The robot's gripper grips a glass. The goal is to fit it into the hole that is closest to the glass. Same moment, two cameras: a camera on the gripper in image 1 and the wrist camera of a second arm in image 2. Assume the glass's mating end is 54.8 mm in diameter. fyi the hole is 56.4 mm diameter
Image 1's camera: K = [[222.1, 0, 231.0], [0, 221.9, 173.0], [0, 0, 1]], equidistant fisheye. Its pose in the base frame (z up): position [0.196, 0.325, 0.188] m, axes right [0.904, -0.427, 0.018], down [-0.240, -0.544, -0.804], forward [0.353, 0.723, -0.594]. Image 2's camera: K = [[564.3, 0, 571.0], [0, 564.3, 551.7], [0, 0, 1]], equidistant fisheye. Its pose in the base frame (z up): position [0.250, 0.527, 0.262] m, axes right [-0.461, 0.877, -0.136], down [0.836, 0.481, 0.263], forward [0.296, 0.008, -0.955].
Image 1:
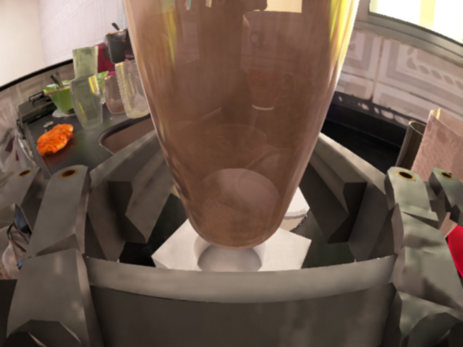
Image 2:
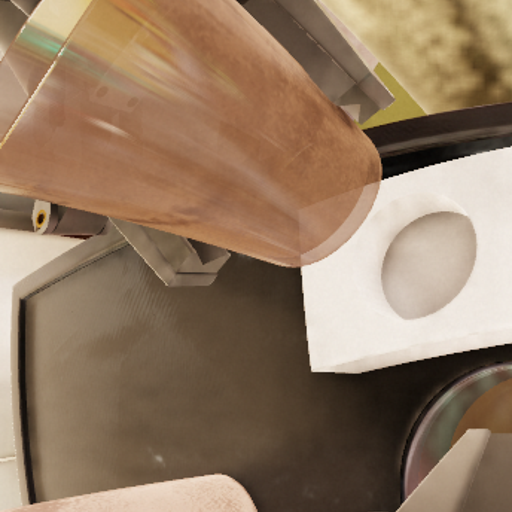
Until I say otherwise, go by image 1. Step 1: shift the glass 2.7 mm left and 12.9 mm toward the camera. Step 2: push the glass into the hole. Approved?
No. That move goes the wrong way. Tilt the glass's tail end 9° away from the camera, pivoting on its leading end. Shift the glass 2.7 mm left and 12.9 mm away from the camera. Then push it straight in.
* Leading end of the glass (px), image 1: x=235, y=208
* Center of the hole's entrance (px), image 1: x=229, y=248
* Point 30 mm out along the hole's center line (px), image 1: x=230, y=223
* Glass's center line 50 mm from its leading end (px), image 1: x=237, y=131
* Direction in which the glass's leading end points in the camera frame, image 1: [0.00, 0.70, 0.72]
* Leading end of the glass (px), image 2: x=318, y=198
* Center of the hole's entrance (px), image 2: x=412, y=254
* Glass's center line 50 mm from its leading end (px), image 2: x=215, y=135
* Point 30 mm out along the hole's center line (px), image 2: x=379, y=237
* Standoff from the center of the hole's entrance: 58.0 mm
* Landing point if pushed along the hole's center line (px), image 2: x=391, y=238
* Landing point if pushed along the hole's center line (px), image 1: x=233, y=262
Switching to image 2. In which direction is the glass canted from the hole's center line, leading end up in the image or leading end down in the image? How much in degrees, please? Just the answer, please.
Down, 8°
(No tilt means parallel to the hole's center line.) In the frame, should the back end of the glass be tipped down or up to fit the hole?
down
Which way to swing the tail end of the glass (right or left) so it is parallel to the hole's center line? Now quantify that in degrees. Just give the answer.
Right, 5°
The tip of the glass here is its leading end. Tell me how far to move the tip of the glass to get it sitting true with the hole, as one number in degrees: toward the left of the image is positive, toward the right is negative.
5°
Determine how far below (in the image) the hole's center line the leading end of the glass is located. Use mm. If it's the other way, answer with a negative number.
-8.9
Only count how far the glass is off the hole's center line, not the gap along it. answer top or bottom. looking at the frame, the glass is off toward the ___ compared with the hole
top
